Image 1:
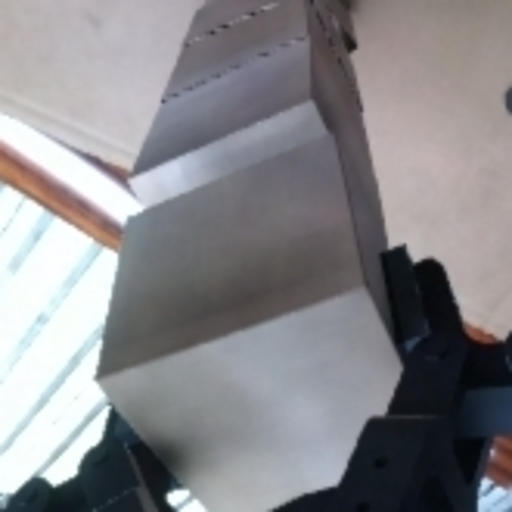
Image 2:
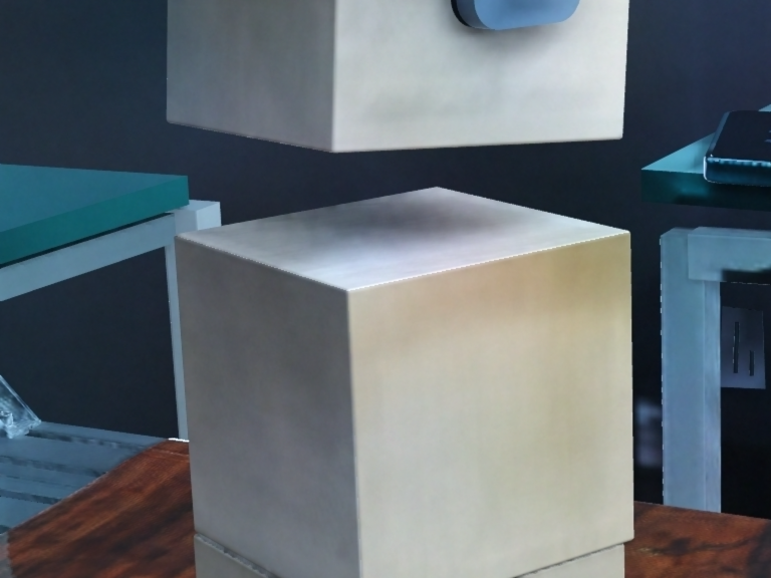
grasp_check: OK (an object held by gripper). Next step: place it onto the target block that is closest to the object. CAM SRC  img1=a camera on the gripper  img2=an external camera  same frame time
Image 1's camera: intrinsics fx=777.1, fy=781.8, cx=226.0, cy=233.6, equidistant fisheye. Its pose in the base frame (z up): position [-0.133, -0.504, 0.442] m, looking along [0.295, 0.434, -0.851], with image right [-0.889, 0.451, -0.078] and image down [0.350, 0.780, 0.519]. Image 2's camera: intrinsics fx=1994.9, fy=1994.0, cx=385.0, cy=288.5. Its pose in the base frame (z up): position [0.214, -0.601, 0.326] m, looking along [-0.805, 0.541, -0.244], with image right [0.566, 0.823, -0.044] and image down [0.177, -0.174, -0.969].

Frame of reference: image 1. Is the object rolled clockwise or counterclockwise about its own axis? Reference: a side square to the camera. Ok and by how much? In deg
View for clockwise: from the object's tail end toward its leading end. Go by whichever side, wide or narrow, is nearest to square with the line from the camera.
21° counterclockwise

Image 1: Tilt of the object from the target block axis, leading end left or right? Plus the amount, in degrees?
4° left

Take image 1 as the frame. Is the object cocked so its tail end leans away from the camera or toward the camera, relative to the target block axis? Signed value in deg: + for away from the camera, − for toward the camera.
4

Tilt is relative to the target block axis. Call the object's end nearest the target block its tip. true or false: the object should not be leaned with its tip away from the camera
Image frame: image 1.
false

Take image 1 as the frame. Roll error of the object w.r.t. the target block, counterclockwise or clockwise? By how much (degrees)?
1° clockwise
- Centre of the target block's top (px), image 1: [263, 226]
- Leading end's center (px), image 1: [274, 260]
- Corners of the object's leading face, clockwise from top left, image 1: [125, 216], [335, 129], [410, 301], [225, 365]
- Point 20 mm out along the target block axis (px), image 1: [260, 264]
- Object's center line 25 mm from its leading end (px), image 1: [278, 322]
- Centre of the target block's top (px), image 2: [397, 232]
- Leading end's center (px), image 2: [389, 130]
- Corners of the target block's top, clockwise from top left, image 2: [170, 233], [437, 185], [633, 230], [346, 290]
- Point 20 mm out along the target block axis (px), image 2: [392, 123]
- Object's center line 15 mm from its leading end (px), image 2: [390, 47]
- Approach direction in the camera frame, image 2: [0.04, 0.97, 0.24]
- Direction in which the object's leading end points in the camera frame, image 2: [-0.02, 0.99, 0.17]
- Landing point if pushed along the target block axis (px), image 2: [393, 228]
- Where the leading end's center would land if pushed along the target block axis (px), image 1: [276, 226]

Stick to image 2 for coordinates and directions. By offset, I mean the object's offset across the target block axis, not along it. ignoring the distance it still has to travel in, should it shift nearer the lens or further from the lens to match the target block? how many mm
nearer the lens, 3.7 mm

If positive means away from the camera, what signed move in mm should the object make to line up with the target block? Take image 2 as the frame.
-3.7 mm

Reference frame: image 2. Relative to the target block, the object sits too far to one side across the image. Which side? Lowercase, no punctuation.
left
